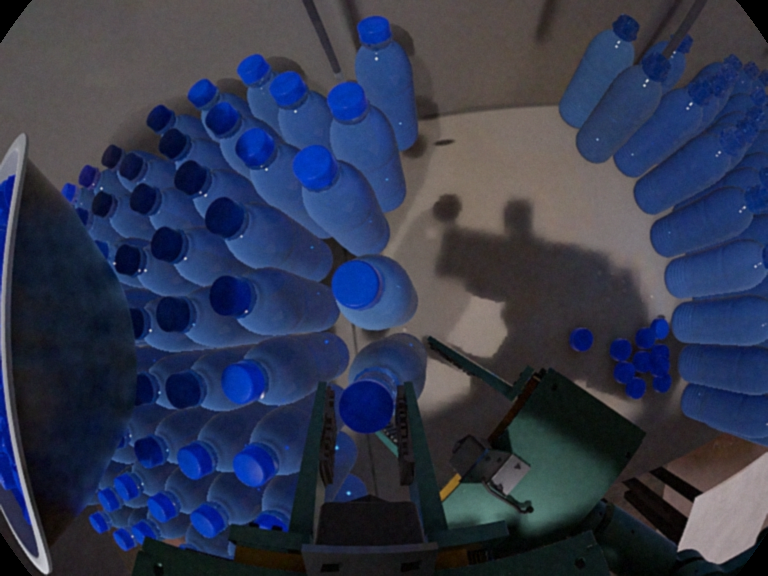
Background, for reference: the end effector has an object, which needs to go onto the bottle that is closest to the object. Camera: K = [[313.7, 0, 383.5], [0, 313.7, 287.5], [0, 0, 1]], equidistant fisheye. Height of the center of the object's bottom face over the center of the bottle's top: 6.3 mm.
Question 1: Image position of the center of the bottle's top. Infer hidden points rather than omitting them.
(371, 397)
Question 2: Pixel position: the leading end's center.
(366, 404)
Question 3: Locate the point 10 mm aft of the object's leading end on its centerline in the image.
(366, 407)
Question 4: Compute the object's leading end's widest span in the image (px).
53 px
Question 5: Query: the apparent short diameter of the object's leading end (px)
51 px
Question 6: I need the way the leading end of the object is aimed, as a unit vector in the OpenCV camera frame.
[-0.06, 0.25, 0.97]
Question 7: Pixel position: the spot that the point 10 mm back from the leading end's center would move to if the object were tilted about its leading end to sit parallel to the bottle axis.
(362, 409)
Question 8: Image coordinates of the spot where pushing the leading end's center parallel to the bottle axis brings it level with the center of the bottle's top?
(368, 401)
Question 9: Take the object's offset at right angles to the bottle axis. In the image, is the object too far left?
Yes
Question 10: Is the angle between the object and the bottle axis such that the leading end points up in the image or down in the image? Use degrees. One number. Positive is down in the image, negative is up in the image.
9
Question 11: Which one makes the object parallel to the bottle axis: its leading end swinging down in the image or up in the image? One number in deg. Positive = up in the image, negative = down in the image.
9
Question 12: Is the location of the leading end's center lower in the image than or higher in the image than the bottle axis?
Lower
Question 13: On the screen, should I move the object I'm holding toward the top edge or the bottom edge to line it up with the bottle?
top
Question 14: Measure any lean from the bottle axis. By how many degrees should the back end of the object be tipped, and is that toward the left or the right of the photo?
11°, toward the left.
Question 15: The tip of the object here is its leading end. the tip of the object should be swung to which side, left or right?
right
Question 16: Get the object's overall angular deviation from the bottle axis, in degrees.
14 degrees
